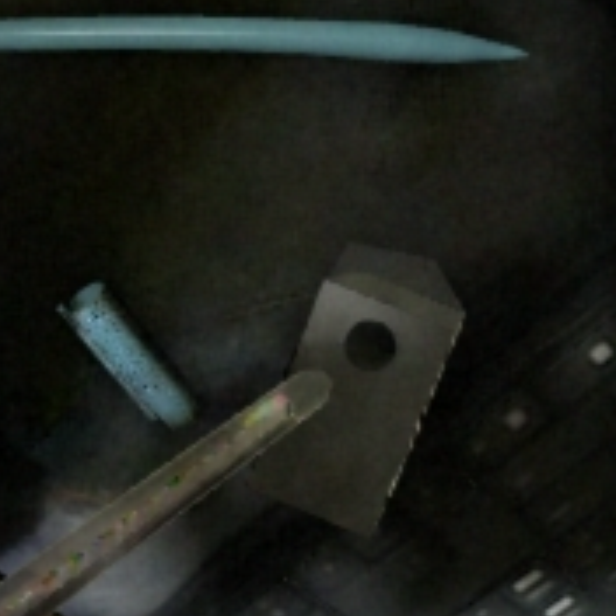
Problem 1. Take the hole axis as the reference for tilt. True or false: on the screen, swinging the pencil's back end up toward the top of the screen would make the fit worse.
False

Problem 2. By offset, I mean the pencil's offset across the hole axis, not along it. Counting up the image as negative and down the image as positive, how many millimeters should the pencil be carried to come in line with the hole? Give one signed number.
-2.7 mm

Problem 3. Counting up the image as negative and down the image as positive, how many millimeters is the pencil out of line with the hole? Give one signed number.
+2.7 mm

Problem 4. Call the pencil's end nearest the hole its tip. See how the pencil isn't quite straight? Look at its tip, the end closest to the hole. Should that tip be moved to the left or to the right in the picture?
Left

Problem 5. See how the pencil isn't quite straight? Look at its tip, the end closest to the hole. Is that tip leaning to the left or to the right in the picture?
Right

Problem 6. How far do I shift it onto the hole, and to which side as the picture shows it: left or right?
3.7 mm to the right

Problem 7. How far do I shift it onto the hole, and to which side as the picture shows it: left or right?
3.7 mm to the right
